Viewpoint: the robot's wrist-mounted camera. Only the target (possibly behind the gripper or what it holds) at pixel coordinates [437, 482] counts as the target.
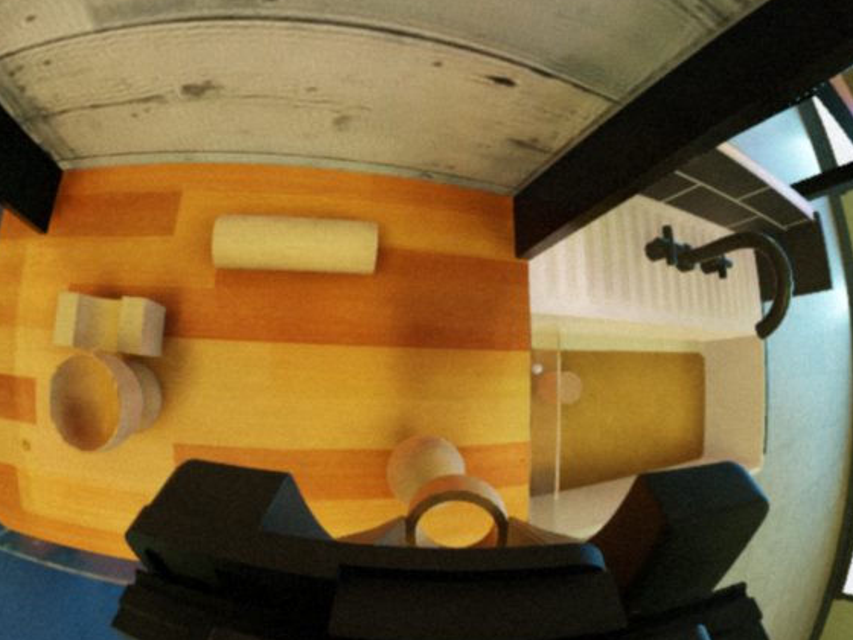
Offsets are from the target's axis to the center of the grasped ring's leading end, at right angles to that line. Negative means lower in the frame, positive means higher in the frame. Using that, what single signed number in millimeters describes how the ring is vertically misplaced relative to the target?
-8.7 mm
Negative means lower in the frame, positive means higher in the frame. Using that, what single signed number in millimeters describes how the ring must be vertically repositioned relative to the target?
+8.7 mm
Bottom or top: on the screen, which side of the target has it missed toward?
bottom
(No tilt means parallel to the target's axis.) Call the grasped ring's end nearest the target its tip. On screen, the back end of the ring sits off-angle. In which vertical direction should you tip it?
Up
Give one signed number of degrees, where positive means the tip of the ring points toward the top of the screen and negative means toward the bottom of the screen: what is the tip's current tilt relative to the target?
10
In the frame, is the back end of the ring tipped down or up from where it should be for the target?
down
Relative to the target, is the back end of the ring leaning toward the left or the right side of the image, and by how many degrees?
Toward the left side, 19 degrees
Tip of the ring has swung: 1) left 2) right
2
